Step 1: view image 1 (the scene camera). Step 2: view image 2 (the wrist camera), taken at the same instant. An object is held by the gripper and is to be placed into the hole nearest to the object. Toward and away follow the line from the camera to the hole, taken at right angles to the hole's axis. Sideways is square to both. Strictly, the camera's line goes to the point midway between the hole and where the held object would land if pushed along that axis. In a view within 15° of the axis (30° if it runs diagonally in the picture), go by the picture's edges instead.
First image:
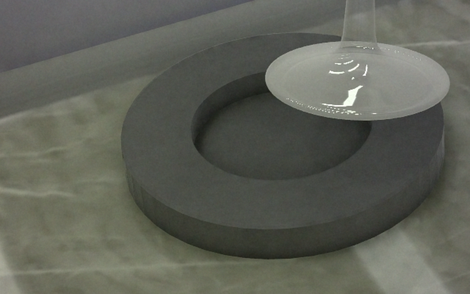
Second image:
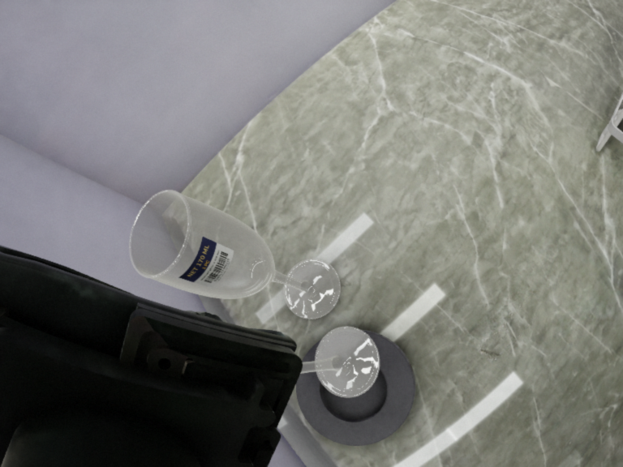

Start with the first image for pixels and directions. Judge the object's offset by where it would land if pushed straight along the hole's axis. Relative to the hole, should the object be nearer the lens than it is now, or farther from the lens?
Farther

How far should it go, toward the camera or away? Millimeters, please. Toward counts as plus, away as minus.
-9 mm

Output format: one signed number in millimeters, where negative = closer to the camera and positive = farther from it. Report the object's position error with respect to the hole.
-9

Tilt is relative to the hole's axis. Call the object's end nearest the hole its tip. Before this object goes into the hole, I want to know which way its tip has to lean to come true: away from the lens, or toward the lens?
Away from the lens

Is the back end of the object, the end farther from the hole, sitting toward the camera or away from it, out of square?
Away from it

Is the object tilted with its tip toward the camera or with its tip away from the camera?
It's tilted 12° with its tip toward the camera.

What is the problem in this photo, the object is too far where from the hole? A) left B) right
B

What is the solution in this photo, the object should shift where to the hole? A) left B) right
A

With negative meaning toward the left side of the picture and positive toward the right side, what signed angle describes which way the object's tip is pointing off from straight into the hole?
-6°

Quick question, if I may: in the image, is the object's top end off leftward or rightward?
It is off 6° rightward.

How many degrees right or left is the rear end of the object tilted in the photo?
6° right.
